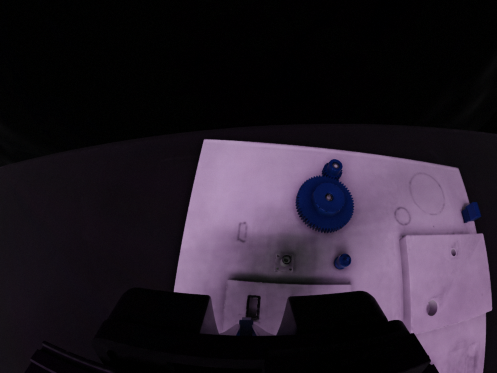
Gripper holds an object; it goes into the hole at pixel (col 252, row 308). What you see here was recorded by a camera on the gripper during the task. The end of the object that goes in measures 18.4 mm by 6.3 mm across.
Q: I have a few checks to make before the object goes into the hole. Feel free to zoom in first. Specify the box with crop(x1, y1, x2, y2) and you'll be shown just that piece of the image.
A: crop(200, 260, 310, 370)
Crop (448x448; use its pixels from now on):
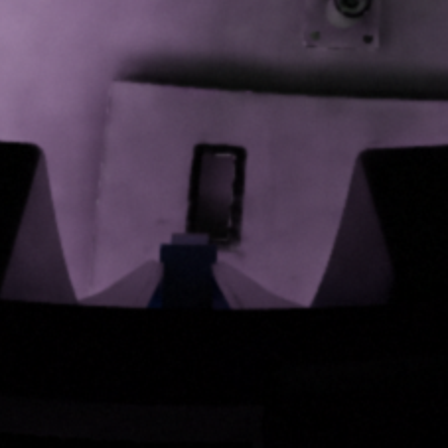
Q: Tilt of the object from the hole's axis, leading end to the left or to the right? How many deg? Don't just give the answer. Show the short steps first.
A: Leading end at (189, 281)
10 mm back along its center line: (188, 300)
If it were straight, that would be at (188, 287)
The difference has a component of 0.5 px to the left
At about 6.1 px/mm, that's 0.5 / 6.1 = 0.1 mm
Its tail end leans asin(0.1 / 10) = 1° that way, so its leading end points to the right
So: right, 1°
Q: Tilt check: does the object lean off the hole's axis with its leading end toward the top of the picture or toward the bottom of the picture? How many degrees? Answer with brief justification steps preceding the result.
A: Leading end at (189, 281)
10 mm back along its center line: (188, 300)
If it were straight, that would be at (188, 287)
The difference has a component of 12.9 px toward the bottom of the picture
At about 5.69 px/mm, that's 12.9 / 5.69 = 2.3 mm
Its tail end leans asin(2.3 / 10) = 13° that way, so its leading end points toward the top of the picture
So: up, 13°
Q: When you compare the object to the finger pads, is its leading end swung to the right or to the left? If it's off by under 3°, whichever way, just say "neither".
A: neither
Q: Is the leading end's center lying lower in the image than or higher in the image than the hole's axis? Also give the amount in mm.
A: lower, 15.0 mm
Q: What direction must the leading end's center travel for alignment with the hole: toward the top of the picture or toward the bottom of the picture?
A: up
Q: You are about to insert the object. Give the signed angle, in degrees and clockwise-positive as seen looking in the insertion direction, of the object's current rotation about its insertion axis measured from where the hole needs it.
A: -4°
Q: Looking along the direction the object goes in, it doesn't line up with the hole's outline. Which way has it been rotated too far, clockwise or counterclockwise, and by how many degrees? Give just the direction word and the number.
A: counterclockwise 4
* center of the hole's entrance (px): (215, 197)
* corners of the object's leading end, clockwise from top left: (171, 233), (208, 233), (206, 327), (170, 327)
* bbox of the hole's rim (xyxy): [194, 152, 236, 241]
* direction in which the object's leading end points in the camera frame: [0.01, 0.26, 0.97]
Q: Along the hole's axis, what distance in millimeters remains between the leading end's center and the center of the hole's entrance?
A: Unclear from nearly end-on: about 34 to 57 mm. A look from the side would help.
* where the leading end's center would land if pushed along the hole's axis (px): (190, 264)
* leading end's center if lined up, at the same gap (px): (219, 200)
